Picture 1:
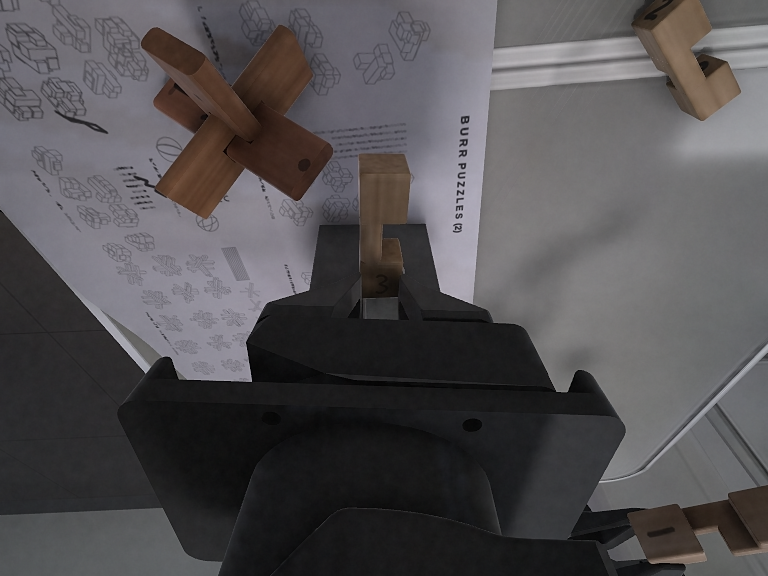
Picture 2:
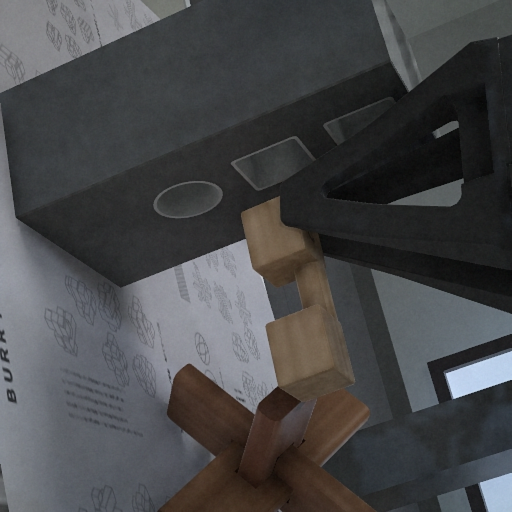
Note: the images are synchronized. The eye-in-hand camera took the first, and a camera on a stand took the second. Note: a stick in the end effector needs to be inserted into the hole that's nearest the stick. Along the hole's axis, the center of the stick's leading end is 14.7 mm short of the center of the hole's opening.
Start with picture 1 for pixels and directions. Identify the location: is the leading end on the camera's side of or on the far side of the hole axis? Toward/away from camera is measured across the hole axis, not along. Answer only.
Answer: far side
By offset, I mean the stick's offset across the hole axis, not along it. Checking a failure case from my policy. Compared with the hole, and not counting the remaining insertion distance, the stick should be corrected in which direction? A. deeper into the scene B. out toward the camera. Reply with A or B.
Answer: B
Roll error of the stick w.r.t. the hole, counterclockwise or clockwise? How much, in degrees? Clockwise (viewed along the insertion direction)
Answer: 2° counterclockwise
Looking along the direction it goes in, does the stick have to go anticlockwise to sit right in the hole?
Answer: No
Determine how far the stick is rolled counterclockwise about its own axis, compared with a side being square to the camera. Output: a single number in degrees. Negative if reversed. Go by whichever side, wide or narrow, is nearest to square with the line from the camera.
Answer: 6
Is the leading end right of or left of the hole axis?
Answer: left
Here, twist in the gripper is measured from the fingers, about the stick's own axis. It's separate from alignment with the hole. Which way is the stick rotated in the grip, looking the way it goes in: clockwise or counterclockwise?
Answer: counterclockwise
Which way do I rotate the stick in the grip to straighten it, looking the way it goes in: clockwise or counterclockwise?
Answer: clockwise
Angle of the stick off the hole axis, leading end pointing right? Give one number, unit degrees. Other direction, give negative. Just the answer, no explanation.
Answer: -1
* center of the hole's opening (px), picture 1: (386, 313)
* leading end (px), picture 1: (379, 285)
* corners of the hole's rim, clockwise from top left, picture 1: (365, 298), (406, 297), (409, 328), (365, 329)
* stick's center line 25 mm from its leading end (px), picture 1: (380, 243)
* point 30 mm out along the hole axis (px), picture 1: (387, 267)
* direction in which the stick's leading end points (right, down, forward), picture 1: [-0.04, 0.74, 0.67]
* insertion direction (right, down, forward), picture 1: [-0.01, 0.73, 0.68]
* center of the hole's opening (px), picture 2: (276, 164)
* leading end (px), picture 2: (276, 212)
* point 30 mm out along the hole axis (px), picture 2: (296, 243)
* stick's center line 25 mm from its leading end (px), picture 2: (292, 279)
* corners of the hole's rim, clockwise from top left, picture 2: (233, 162), (294, 137), (317, 165), (259, 189)
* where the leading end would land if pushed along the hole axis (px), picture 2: (267, 174)
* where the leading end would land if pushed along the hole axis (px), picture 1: (379, 306)
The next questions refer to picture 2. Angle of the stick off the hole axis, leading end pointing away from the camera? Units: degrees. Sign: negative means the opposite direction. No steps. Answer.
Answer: 1
